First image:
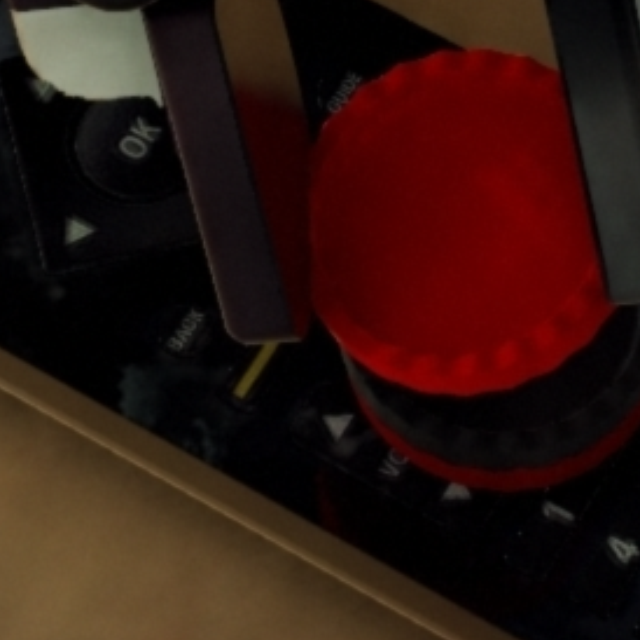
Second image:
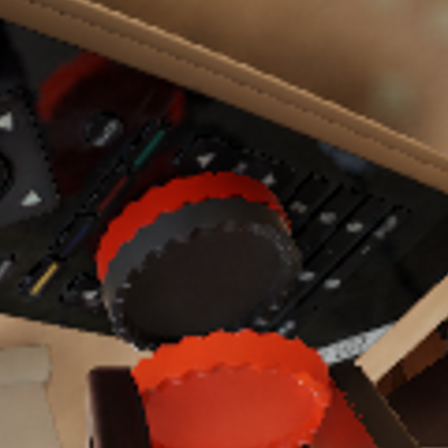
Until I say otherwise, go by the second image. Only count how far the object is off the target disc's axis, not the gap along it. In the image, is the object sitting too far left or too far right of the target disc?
Left

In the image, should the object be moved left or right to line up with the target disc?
Right

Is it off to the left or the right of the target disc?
left

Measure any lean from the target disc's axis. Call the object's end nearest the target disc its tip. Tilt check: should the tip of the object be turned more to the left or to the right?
left

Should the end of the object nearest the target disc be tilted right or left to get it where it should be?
left

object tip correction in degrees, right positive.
-13
